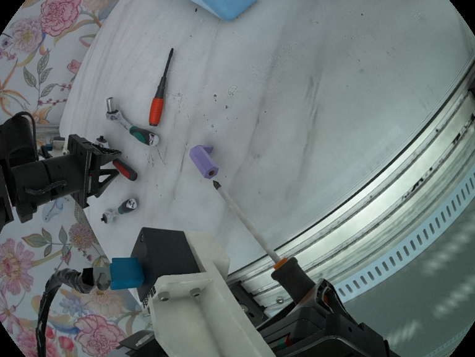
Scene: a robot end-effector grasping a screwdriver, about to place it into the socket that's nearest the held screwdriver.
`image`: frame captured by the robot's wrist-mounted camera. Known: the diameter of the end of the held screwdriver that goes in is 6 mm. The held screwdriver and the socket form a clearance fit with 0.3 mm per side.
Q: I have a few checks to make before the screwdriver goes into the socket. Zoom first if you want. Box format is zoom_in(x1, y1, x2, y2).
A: zoom_in(160, 140, 260, 240)
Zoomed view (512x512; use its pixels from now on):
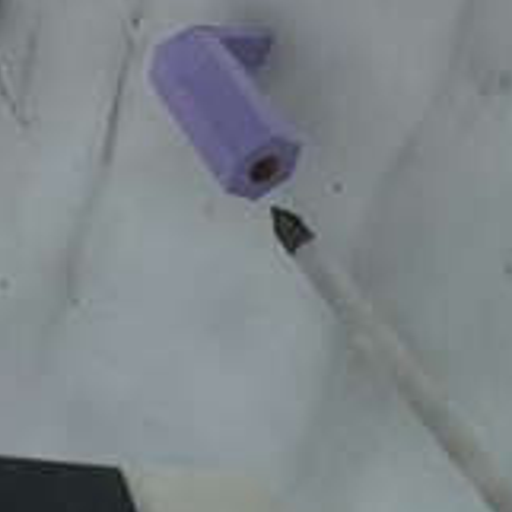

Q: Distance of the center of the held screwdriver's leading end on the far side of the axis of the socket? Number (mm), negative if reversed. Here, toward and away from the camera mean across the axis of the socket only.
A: 3.3

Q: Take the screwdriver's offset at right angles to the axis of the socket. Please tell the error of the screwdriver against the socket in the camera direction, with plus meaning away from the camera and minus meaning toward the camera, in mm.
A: +3.3 mm

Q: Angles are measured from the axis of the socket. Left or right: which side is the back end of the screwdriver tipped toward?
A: Right

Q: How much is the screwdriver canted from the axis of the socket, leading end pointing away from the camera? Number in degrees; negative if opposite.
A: -1

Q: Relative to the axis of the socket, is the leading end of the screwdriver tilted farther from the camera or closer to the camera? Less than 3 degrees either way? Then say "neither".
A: neither

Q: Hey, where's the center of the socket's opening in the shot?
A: x=264, y=169

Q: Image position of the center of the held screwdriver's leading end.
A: x=273, y=207

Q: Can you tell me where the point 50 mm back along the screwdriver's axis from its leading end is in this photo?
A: x=425, y=400

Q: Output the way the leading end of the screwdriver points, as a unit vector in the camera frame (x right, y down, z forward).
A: [-0.59, -0.67, 0.45]

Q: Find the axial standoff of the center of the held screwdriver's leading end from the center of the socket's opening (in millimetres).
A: 6.5 mm

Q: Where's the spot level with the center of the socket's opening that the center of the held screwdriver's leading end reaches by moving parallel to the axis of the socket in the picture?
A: x=257, y=185

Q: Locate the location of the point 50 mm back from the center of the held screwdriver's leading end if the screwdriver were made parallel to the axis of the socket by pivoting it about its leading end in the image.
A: x=417, y=404
